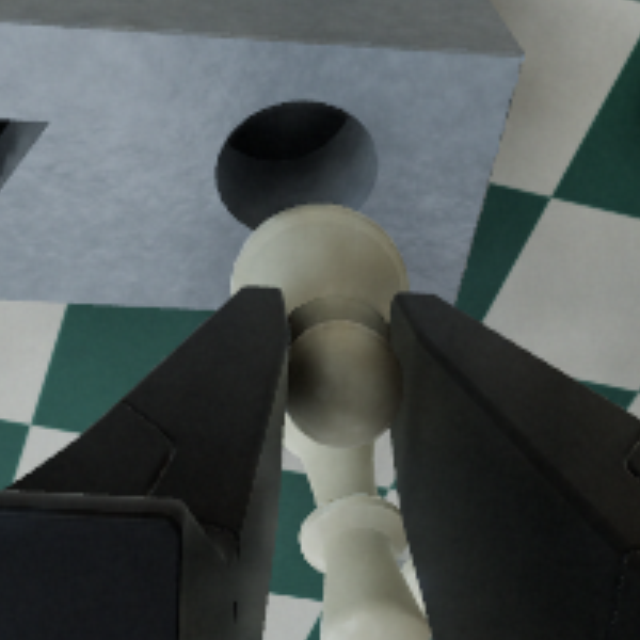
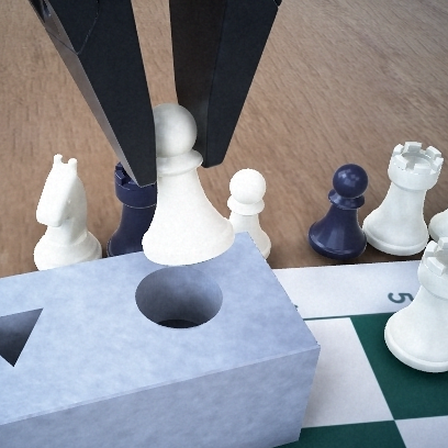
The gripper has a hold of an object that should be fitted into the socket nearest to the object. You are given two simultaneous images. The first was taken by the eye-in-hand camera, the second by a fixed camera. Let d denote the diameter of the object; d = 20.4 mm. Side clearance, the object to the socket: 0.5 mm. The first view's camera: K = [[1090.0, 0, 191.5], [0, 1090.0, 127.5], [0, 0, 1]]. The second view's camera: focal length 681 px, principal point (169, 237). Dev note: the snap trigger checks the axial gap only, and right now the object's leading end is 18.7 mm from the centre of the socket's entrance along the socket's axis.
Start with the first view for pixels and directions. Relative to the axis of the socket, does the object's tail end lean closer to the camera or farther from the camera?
closer
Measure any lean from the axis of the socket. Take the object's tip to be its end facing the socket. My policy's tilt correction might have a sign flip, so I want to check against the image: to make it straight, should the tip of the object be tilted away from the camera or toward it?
The tip should be tilted toward the camera.
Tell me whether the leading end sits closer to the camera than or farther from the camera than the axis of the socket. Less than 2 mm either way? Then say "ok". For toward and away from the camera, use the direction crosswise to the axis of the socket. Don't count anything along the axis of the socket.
farther
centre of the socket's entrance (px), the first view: (296, 171)
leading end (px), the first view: (318, 284)
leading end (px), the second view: (189, 246)
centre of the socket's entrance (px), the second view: (179, 296)
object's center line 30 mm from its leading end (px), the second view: (166, 116)
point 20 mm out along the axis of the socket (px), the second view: (181, 232)
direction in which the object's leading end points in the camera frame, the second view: [0.17, 0.90, 0.40]
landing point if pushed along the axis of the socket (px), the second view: (186, 305)
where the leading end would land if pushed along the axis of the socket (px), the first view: (298, 195)
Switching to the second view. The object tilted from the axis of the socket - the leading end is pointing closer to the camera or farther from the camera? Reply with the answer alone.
closer
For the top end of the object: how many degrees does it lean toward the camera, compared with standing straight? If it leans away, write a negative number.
-15°
